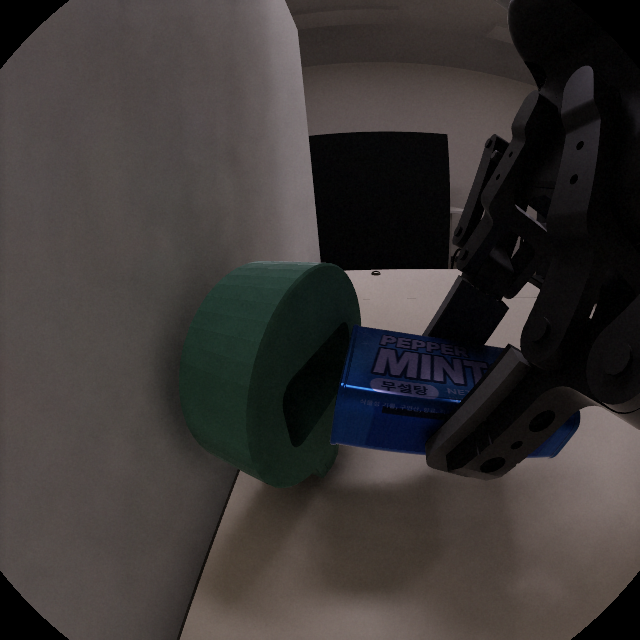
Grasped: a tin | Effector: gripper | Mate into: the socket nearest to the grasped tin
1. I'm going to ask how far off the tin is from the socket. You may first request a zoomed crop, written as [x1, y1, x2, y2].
[230, 160, 540, 470]
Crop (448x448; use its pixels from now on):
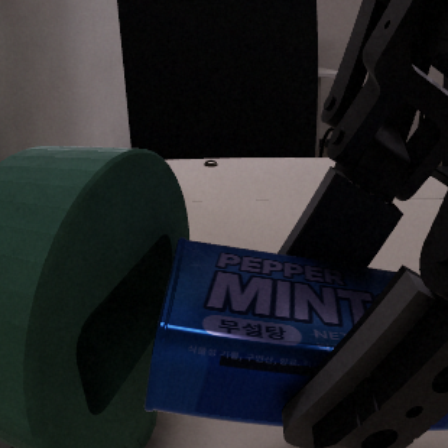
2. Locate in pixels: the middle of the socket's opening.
x=135, y=318
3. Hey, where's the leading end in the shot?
x=163, y=315
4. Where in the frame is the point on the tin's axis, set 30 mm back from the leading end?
x=294, y=335
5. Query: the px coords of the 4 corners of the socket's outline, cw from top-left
x=170, y=224, x=174, y=307, x=92, y=427, x=70, y=335
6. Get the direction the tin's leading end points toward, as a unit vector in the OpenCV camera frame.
[-0.98, -0.15, 0.16]
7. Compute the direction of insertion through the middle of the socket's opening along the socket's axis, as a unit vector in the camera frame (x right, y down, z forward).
[-0.89, -0.13, 0.44]
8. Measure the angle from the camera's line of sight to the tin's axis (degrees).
87.6°
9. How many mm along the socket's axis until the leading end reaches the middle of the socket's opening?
6.8 mm
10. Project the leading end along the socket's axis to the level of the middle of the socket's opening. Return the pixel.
x=135, y=309
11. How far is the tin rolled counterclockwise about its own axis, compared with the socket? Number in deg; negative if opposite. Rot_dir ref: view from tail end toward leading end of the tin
-1.2
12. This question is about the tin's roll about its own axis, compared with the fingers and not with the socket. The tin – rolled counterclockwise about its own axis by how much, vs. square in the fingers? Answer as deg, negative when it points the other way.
-0.6
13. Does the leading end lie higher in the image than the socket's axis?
yes
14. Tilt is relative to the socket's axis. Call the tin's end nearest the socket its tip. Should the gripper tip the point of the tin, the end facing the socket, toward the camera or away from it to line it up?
Away from it
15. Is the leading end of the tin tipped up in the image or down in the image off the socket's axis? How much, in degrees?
down, 2.9°
